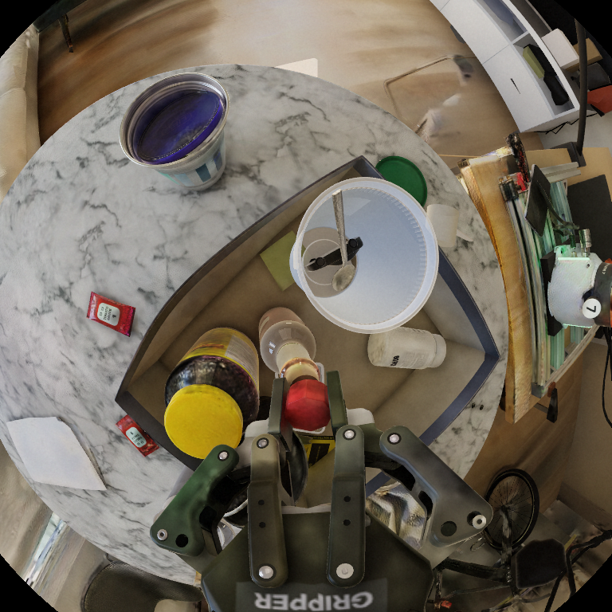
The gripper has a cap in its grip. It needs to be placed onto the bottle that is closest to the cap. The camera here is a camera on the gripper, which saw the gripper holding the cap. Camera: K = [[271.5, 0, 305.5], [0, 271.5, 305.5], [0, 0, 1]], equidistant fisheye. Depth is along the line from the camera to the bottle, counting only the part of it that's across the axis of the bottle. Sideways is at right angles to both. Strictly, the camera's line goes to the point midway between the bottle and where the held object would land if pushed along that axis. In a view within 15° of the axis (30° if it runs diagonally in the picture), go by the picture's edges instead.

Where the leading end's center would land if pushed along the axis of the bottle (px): (305, 389)
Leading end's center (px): (309, 396)
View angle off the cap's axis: 41 degrees
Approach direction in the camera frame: [-0.18, -0.12, 0.98]
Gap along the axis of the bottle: 9.6 mm
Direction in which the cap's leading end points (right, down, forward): [0.03, -0.38, 0.93]
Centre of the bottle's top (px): (305, 389)

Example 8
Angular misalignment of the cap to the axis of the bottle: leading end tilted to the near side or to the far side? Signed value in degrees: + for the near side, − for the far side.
10

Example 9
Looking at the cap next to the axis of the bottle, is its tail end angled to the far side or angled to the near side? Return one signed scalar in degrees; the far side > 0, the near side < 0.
10
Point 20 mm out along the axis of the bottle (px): (311, 405)
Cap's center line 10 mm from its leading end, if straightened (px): (312, 405)

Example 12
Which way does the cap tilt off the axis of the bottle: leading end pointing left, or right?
Right
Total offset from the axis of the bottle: 0.6 mm
